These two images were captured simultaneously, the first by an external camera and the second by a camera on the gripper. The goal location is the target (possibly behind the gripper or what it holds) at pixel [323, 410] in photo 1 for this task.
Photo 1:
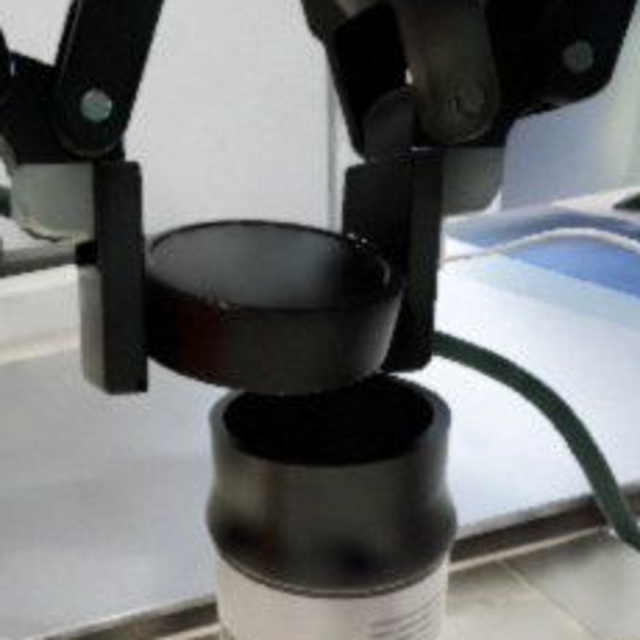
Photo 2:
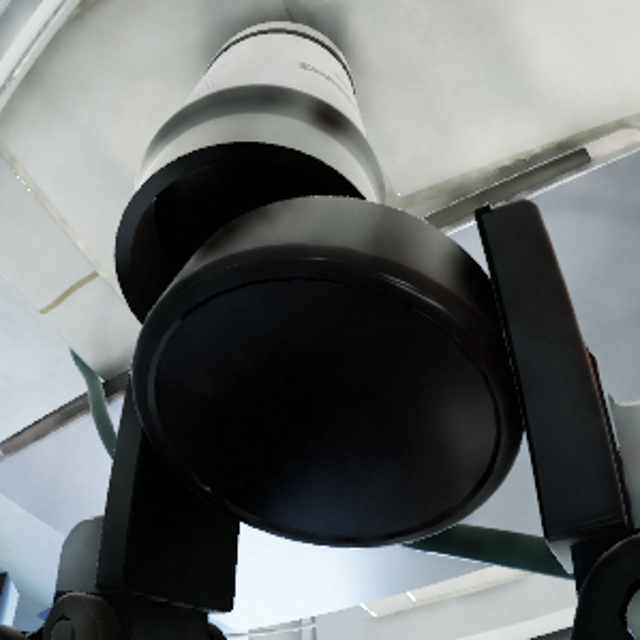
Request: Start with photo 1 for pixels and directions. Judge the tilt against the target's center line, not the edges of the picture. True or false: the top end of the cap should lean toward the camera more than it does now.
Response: False

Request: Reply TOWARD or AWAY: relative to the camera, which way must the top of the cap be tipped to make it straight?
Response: AWAY

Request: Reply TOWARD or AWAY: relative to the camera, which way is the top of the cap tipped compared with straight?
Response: TOWARD

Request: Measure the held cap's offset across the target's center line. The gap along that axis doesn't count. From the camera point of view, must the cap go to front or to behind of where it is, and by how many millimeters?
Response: To front, 5.2 mm

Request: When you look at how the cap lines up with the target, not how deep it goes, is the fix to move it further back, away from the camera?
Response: No

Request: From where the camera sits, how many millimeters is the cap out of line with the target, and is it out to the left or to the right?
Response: 11.8 mm, to the left

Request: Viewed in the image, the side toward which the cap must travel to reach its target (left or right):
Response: Right

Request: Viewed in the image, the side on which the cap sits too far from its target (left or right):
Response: Left

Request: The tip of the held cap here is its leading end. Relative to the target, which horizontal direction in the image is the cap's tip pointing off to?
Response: Left

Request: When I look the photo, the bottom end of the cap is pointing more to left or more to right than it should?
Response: left
